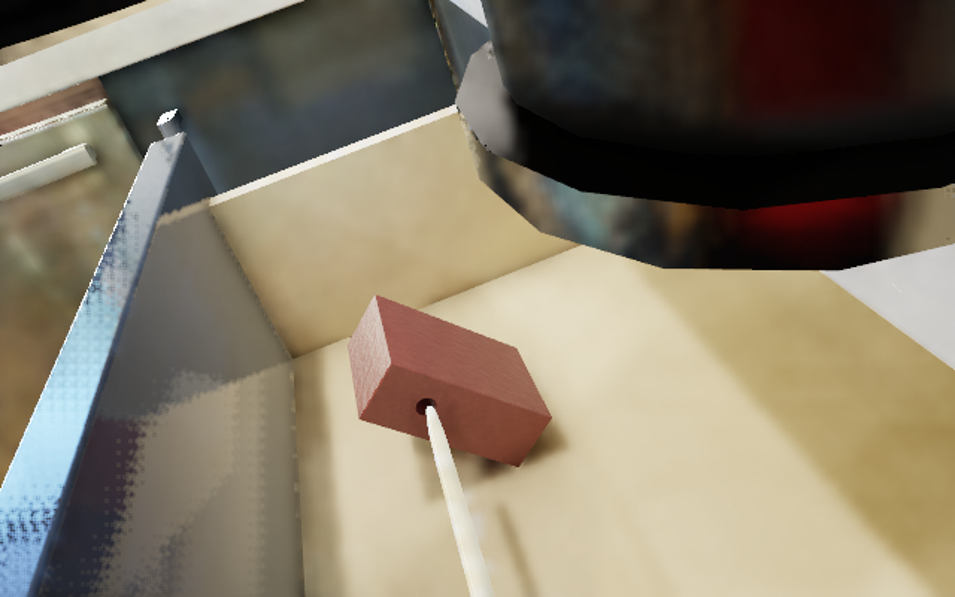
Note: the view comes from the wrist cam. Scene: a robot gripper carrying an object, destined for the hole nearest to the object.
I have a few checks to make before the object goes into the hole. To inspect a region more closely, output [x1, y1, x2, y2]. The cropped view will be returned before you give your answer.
[360, 310, 510, 460]
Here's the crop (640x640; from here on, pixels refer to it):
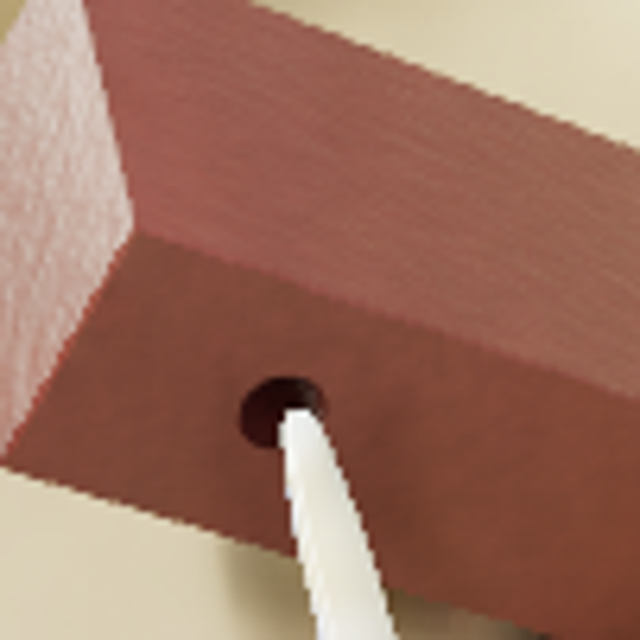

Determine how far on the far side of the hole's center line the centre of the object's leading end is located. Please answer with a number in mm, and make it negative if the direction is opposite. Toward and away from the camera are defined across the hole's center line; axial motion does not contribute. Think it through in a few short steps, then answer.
Leading end at [297, 417], hole at [282, 412]
Gap along the axis ≈ 12.8 mm
Pushed straight in, it lands at [272, 328]
Its miss has a component of 83.8 px closer to the camera
Scale that way ≈ 9.21 px/mm
Offset = 83.8 / 9.21 = 9.1 mm
So: -9.1
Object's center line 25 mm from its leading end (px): [351, 612]
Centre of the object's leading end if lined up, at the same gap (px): [307, 503]
